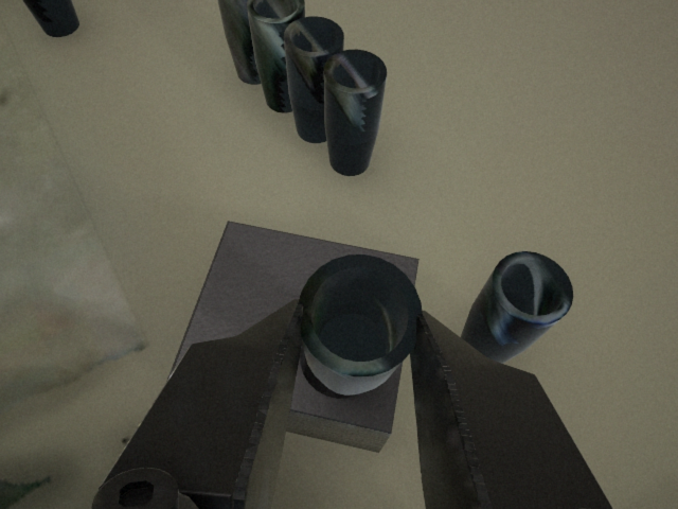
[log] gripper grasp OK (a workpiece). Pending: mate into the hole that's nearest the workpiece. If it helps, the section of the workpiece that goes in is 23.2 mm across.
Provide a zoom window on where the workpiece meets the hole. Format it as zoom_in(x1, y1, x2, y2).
zoom_in(270, 240, 520, 490)
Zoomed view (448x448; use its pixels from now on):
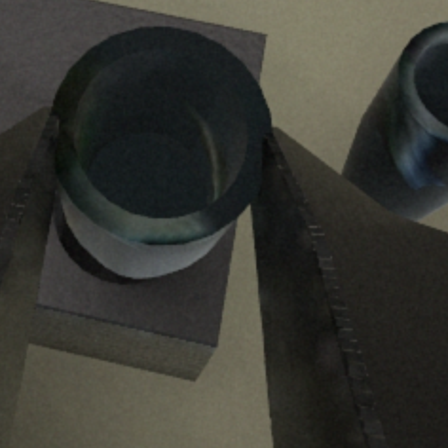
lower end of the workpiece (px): (139, 217)
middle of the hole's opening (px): (127, 209)
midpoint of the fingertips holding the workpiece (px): (157, 135)
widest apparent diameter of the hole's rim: 149 px
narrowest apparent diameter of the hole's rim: 144 px
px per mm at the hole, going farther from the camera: 5.8
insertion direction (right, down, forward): [-0.02, 0.48, 0.88]
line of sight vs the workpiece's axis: 10°
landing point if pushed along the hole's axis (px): (137, 231)
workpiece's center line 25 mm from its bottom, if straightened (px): (146, 161)

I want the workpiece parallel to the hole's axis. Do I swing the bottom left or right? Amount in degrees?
1° right

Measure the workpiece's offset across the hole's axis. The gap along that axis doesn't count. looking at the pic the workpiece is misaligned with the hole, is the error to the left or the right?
to the right

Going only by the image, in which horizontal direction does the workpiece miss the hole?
Rightward

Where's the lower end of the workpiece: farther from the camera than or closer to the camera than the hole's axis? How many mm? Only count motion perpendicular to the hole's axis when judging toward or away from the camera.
3.5 mm closer

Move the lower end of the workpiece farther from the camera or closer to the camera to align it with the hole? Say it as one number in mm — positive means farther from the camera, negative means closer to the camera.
+3.5

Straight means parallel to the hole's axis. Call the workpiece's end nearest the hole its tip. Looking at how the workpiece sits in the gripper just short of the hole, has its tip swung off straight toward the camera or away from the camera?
Its tip has swung 7° away from the camera.
